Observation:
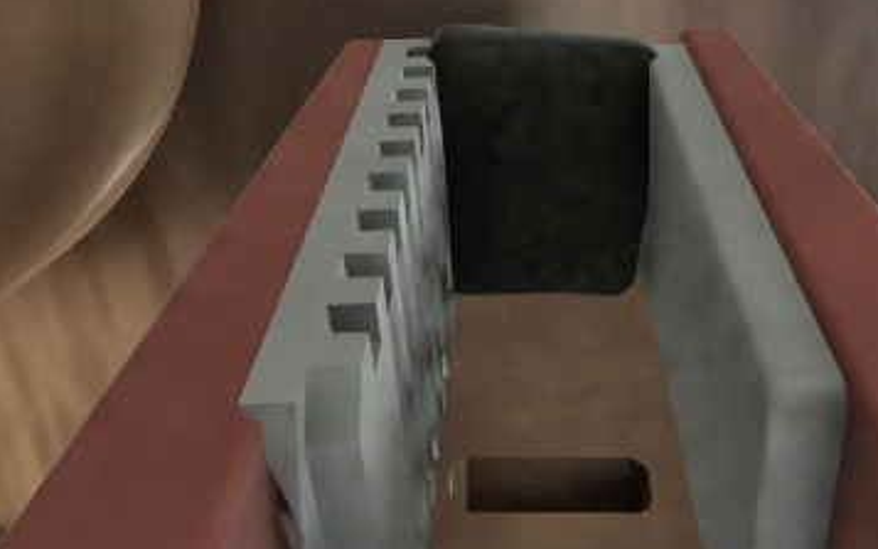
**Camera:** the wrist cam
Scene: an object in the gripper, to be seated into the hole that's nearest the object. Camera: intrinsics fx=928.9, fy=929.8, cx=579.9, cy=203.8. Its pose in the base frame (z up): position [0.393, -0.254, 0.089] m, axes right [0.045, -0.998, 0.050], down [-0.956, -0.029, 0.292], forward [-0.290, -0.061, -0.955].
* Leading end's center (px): (537, 290)
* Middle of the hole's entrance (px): (550, 484)
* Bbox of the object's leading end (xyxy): [439, 272, 633, 308]
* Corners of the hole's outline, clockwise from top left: (452, 457), (645, 457), (654, 512), (446, 513)
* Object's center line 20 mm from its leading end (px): (550, 54)
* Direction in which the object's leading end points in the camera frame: [-0.07, 0.89, 0.46]
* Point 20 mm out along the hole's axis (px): (560, 291)
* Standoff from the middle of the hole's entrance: 17.2 mm
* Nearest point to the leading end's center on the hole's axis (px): (559, 321)
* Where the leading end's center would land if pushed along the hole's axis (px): (531, 448)
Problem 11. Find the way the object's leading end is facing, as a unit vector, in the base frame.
[-0.98, 0.01, -0.18]
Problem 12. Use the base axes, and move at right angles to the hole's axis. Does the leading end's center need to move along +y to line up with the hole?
No
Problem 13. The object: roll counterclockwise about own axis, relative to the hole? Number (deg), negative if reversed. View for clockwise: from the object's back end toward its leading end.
0
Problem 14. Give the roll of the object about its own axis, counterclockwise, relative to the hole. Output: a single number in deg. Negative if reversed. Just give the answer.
0
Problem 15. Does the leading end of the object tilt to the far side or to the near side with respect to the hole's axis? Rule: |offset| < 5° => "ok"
ok
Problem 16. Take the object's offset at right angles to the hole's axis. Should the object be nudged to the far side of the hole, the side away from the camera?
No
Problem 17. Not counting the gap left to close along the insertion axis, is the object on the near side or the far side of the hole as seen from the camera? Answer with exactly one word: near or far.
far
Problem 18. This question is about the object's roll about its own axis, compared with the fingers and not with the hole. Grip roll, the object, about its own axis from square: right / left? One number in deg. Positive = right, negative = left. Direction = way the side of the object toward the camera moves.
-1
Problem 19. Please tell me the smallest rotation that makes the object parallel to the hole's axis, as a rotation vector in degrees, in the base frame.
[0, -1, 1]
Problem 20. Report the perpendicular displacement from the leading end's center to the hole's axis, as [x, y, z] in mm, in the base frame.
[-0.9, -1.7, 4.2]
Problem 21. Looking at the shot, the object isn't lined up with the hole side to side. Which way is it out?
Left
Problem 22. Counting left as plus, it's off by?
1.8 mm
